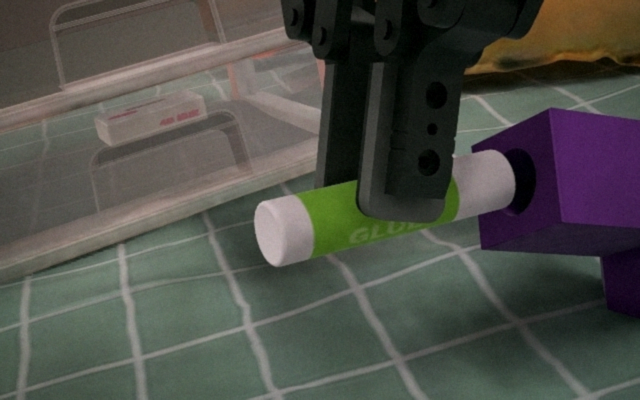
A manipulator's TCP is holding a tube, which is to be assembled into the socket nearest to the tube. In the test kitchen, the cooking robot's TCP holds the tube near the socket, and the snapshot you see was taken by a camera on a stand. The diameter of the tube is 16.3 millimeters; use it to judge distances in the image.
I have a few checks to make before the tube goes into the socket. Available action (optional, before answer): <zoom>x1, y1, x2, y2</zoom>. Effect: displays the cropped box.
<zoom>310, 20, 580, 290</zoom>
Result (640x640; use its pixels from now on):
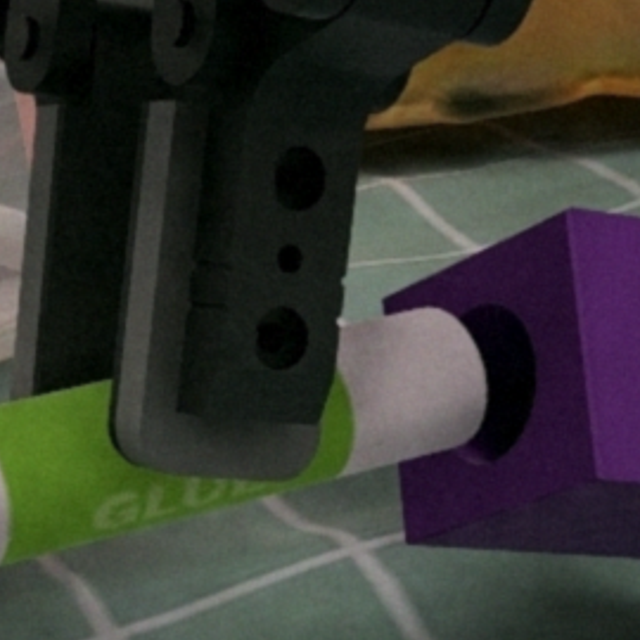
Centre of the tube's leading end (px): [444, 375]
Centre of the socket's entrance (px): [483, 383]
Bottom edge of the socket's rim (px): [475, 463]
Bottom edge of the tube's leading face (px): [453, 445]
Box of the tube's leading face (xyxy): [401, 305, 490, 445]
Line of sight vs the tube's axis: 54°
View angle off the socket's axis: 51°
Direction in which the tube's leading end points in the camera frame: [0.87, -0.21, 0.44]
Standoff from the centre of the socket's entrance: 3 mm
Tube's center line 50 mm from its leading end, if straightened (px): [65, 337]
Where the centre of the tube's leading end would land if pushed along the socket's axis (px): [467, 378]
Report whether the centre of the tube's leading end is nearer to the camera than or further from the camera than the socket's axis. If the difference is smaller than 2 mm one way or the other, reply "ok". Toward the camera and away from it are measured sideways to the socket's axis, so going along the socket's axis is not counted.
Further
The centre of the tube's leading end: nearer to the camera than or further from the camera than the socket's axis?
Further
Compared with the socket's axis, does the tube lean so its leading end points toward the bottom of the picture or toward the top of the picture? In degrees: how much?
Up, 16°
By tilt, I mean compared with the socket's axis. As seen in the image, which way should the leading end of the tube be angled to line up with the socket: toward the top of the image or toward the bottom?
bottom
